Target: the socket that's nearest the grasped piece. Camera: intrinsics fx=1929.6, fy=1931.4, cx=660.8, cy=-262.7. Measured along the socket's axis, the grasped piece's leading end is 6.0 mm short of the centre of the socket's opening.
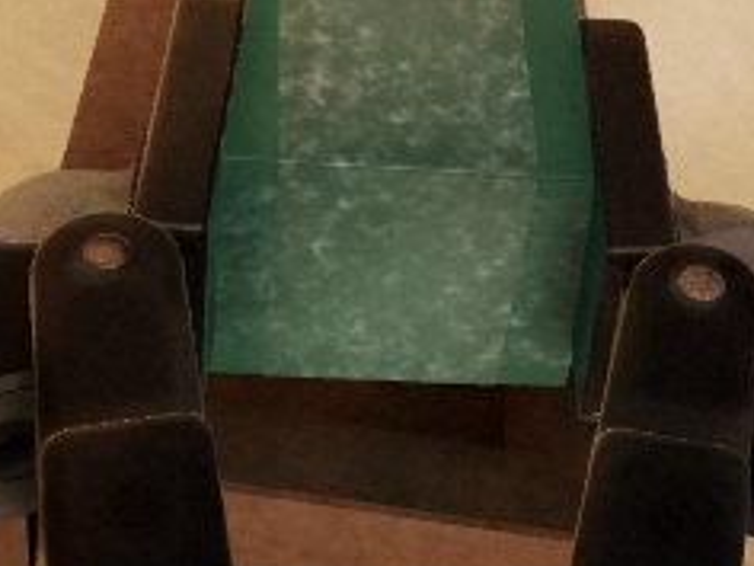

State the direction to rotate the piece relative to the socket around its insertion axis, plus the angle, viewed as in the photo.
clockwise, 2°
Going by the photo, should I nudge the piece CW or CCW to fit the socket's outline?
Nudge it 2° CW.
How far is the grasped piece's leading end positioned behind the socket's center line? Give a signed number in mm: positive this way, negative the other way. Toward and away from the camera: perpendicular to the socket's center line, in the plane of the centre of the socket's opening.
-2.1
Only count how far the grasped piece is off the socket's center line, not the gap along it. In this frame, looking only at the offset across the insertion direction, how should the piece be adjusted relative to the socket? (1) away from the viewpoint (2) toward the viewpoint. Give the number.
1
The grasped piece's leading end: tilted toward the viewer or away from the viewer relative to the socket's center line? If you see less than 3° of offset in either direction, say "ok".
ok
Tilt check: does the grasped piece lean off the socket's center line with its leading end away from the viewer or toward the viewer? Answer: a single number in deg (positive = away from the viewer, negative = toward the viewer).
0
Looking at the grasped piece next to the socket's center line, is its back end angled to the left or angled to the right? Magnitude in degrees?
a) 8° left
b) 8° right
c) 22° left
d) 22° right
a
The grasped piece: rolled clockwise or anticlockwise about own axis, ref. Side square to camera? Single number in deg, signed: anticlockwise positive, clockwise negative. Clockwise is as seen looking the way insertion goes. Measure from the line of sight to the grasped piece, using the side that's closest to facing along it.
6
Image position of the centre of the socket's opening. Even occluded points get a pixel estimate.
[368, 278]
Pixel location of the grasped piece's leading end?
[381, 250]
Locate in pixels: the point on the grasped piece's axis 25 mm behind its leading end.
[410, 57]
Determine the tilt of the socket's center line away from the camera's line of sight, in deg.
48°
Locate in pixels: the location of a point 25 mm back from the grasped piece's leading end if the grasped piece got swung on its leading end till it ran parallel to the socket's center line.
[441, 66]
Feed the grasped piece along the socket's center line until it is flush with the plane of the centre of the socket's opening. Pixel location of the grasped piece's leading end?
[368, 291]
